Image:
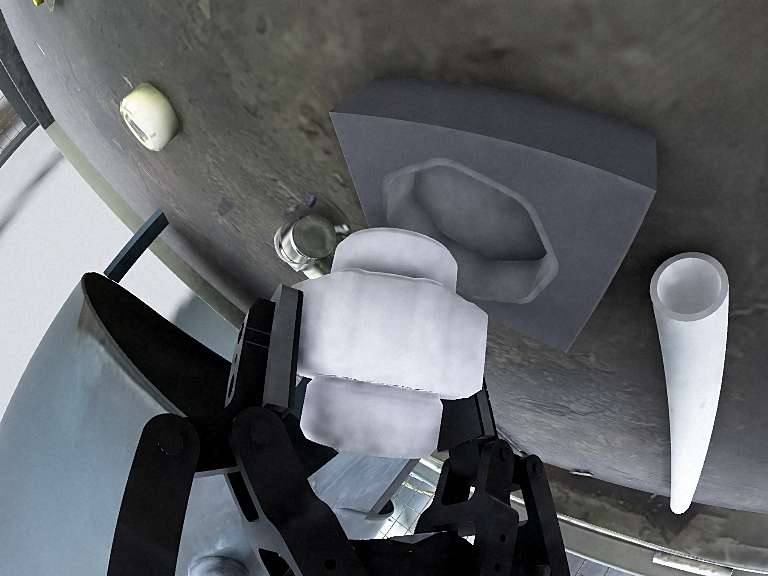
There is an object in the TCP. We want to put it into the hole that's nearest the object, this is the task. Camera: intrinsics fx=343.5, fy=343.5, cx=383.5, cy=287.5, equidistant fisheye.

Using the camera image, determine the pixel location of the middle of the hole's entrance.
[461, 241]
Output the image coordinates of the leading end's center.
[397, 256]
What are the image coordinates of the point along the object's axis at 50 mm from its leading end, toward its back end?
[374, 400]
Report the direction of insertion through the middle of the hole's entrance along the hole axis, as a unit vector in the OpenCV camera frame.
[0.54, -0.76, 0.37]
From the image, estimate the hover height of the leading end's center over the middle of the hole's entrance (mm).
19.3 mm
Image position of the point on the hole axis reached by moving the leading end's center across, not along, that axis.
[437, 280]
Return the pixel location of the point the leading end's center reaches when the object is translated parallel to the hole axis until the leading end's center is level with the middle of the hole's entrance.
[423, 220]
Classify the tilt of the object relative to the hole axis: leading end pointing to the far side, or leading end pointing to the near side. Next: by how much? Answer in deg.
Near side, 1°
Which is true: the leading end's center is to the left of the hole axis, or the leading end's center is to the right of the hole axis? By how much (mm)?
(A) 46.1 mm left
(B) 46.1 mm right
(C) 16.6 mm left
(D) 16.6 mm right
C
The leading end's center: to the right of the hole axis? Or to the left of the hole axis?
Left
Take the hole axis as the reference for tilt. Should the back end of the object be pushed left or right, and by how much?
Left, 24°
